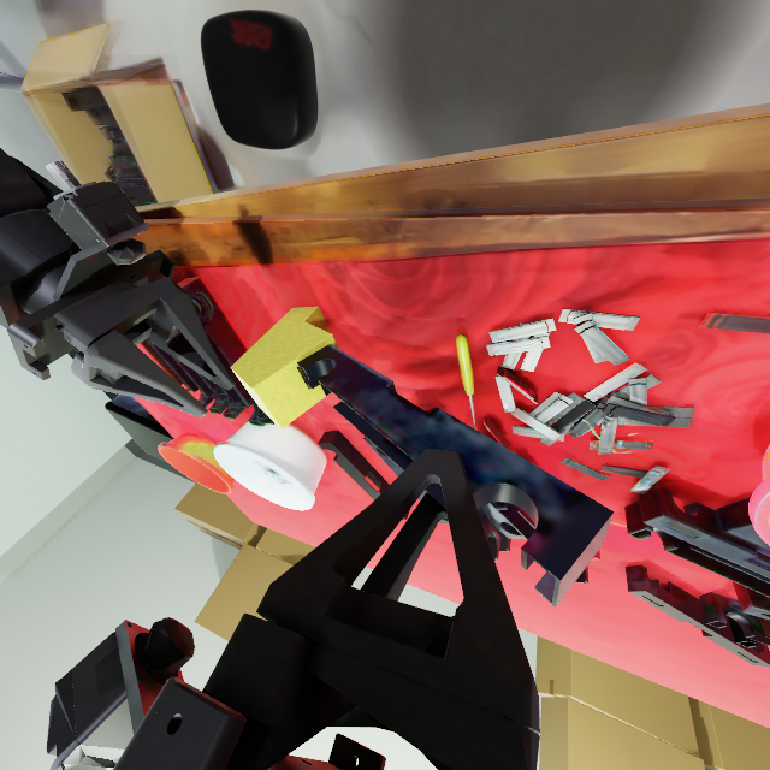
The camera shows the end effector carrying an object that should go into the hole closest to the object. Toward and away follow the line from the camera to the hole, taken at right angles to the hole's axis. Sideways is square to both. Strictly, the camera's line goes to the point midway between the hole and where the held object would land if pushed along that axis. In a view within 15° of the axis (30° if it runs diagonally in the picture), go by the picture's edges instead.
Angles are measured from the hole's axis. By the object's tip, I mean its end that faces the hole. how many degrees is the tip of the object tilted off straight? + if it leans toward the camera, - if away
-4°

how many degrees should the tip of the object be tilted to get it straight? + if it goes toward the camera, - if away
+4°

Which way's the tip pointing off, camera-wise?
Away from the camera.

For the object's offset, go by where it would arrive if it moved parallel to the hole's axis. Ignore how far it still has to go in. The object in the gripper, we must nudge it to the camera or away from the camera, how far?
Away from the camera, 3.2 mm.

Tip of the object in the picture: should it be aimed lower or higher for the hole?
lower

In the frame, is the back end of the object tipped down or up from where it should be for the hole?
down

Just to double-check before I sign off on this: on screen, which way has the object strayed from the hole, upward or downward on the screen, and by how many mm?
Upward, 2.3 mm

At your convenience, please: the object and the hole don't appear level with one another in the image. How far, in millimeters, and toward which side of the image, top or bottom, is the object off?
Toward the top, 2.3 mm

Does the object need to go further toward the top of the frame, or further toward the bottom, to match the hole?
Further toward the bottom
